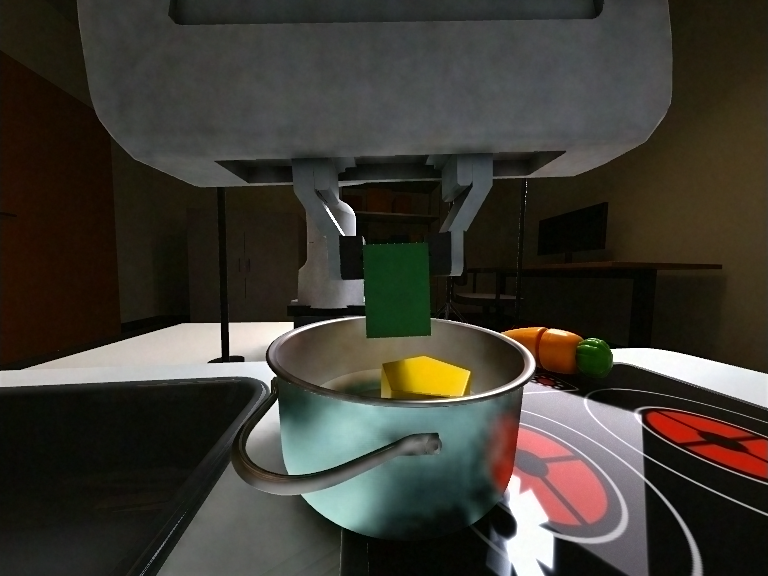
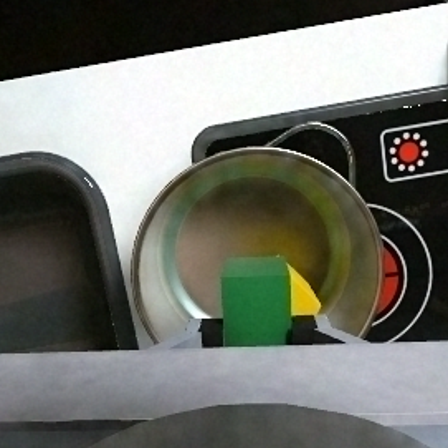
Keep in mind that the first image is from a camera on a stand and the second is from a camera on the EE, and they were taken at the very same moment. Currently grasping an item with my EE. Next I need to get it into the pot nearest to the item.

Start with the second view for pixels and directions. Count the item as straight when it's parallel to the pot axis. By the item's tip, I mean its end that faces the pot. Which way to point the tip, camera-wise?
Toward the camera.
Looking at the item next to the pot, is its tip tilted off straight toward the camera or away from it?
Its tip is tilted off away from the camera.
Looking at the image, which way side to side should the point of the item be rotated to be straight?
Left
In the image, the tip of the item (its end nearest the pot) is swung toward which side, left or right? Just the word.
right
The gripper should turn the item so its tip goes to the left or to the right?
So the tip goes to the left.
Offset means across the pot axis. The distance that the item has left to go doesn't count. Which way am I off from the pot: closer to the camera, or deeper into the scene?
Deeper into the scene.
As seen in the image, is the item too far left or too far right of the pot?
Too far left
